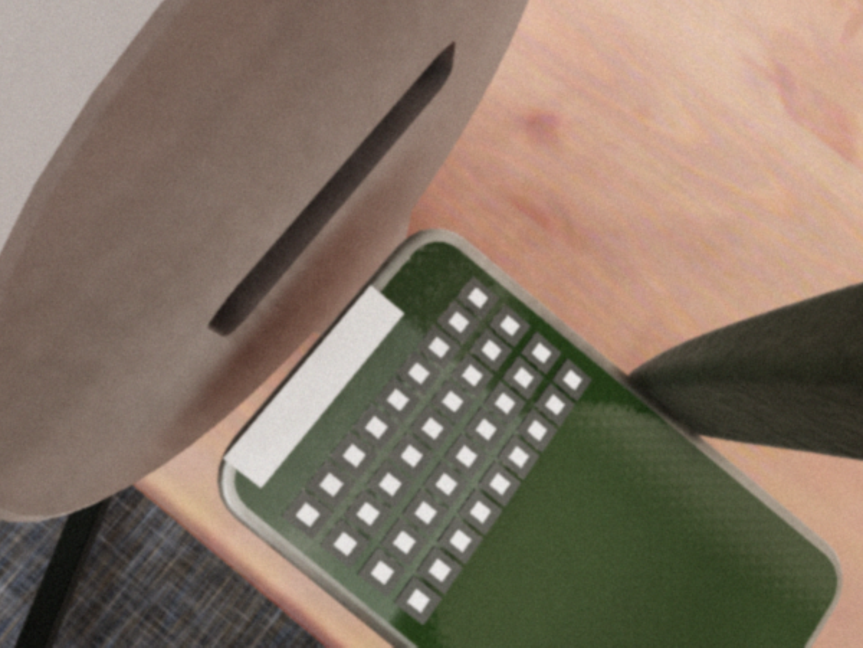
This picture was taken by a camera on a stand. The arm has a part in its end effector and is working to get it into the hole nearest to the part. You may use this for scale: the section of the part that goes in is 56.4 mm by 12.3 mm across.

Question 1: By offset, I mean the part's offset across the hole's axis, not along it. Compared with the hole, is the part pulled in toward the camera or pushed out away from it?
Pushed out
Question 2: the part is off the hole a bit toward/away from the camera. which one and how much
away, 9.7 mm
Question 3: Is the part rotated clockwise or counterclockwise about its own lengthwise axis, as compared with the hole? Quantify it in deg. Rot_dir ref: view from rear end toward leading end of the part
1° counterclockwise
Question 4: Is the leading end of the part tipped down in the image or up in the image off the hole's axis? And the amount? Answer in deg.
3° up
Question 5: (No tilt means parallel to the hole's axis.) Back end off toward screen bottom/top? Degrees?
Toward screen bottom, 3°
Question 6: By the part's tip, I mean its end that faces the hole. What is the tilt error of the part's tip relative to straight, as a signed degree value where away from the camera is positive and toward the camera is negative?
-13°
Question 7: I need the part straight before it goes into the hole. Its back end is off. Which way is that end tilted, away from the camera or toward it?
Away from the camera.
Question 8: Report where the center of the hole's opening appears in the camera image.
(344, 183)
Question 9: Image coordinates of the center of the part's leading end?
(315, 338)
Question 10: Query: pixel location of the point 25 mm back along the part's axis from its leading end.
(433, 430)
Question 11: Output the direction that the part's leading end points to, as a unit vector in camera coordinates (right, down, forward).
[-0.75, -0.64, -0.15]
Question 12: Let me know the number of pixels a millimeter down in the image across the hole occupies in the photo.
6.4
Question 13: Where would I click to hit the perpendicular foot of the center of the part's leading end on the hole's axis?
(393, 217)
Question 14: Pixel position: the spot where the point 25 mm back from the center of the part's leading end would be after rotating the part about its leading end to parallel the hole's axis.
(440, 430)
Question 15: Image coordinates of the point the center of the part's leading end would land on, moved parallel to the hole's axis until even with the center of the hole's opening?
(270, 305)
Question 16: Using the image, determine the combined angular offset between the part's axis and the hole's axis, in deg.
13
